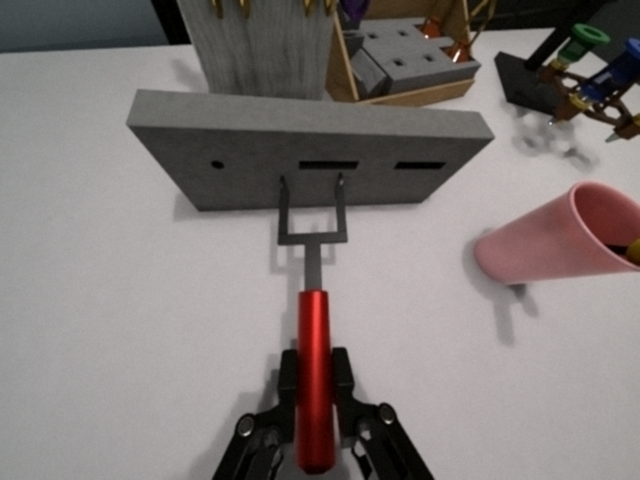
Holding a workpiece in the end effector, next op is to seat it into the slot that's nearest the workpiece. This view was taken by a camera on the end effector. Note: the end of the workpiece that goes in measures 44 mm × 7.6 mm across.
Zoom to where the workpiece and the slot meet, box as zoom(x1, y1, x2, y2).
zoom(120, 110, 430, 420)
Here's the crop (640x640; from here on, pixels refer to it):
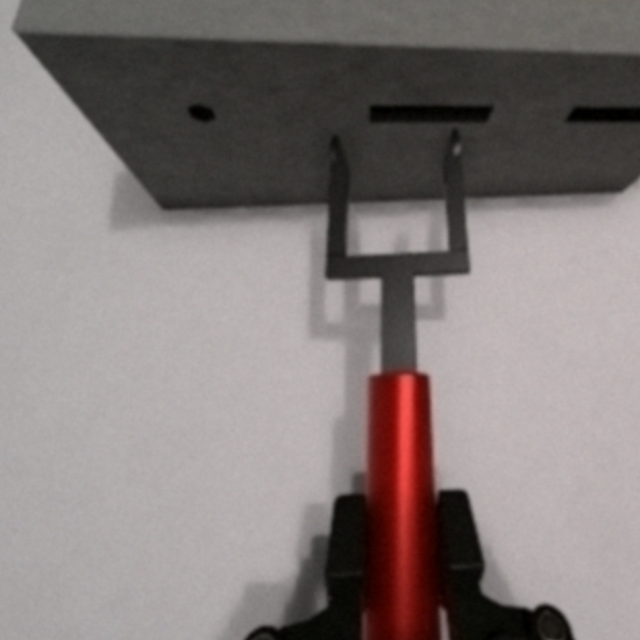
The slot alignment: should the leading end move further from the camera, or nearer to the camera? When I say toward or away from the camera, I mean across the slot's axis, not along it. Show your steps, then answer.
Leading end at [395, 133], slot at [431, 114]
Gap along the axis ≈ 7.2 mm
Pushed straight in, it lands at [392, 117]
Its miss has a component of 4.5 px nearer to the camera
Scale that way ≈ 2.0 px/mm
Offset = 4.5 / 2.0 = 2.2 mm
=> Further
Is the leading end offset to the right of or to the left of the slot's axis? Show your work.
Leading end at [395, 133], slot at [431, 114]
Gap along the axis ≈ 7.2 mm
Pushed straight in, it lands at [392, 117]
Its miss has a component of 39.0 px to the left
Scale that way ≈ 2.8 px/mm
Offset = 39.0 / 2.8 = 13.9 mm
=> Left
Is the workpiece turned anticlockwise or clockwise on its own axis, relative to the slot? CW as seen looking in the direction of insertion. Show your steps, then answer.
Across its leading end, its midline runs from [332, 137] to [458, 129]
Matched to the slot, that would run from [331, 128] to [456, 138]
So it's rolled about 11° anticlockwise
=> Anticlockwise
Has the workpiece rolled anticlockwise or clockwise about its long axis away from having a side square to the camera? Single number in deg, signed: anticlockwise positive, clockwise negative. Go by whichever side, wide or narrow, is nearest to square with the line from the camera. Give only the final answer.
5
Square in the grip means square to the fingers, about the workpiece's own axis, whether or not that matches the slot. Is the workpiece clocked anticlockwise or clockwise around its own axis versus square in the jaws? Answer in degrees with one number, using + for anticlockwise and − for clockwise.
8
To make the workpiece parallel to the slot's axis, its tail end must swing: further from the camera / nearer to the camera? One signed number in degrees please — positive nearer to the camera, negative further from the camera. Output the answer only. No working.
1
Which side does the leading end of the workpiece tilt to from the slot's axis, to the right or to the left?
Right
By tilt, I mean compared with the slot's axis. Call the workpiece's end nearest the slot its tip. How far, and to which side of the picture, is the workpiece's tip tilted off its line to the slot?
6° to the right
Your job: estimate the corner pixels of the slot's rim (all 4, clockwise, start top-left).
[369, 104], [494, 105], [487, 122], [368, 122]
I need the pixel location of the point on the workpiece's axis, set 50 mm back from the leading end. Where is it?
[397, 267]
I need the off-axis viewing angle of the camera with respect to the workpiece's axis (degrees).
51°
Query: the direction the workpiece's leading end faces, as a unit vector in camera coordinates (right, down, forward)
[-0.03, -0.94, 0.35]
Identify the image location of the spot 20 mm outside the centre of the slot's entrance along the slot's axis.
[440, 160]
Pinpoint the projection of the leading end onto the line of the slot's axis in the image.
[434, 130]
